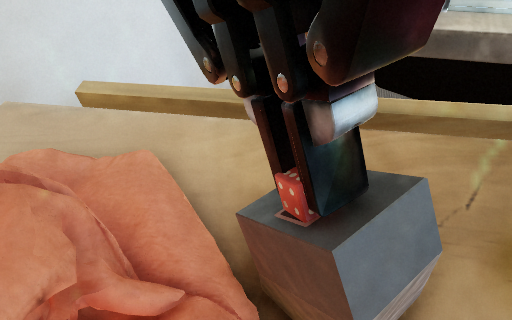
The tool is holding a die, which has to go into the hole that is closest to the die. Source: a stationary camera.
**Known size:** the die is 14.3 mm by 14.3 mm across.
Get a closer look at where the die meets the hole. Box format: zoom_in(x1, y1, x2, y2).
zoom_in(260, 160, 370, 270)
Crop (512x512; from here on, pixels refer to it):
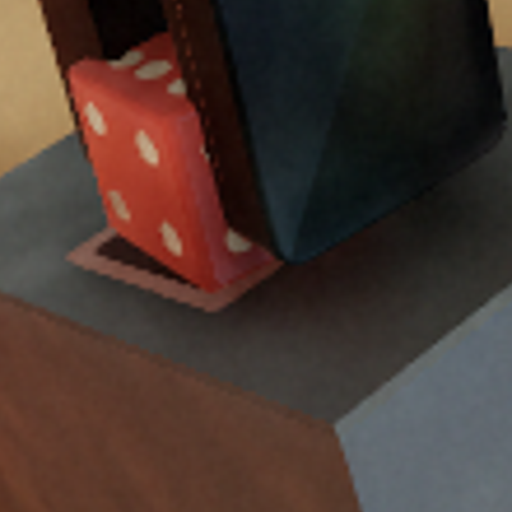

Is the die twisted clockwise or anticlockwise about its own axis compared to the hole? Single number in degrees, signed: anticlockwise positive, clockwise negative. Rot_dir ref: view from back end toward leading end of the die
-9

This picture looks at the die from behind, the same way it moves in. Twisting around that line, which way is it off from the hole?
Clockwise.

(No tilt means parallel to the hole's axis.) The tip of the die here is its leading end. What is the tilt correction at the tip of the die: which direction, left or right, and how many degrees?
Right, 3°

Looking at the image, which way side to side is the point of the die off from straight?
Left

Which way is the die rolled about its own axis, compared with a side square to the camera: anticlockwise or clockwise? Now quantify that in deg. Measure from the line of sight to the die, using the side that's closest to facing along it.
Anticlockwise, 28°

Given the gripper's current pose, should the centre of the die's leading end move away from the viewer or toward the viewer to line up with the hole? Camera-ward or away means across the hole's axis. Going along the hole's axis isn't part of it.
Away

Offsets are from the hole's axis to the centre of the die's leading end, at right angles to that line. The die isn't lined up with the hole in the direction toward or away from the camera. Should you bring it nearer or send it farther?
Farther

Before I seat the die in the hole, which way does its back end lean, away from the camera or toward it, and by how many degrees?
Toward the camera, by 3 degrees.

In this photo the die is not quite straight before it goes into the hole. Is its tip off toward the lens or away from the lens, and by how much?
Away from the lens, 3°

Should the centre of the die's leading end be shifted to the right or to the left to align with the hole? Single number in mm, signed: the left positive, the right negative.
1.1

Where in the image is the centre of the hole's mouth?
(222,223)

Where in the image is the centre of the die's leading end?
(237,222)

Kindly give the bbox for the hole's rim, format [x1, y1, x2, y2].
[89, 160, 360, 295]

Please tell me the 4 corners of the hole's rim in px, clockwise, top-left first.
(89,252), (227,160), (360,192), (216,295)

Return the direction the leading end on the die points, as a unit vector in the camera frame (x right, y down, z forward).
[0.26, 0.90, 0.35]

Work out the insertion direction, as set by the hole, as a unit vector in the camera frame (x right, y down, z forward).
[0.32, 0.90, 0.30]

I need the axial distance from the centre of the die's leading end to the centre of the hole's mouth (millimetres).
0.9 mm

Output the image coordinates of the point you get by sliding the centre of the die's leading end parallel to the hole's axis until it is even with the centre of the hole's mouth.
(240,233)
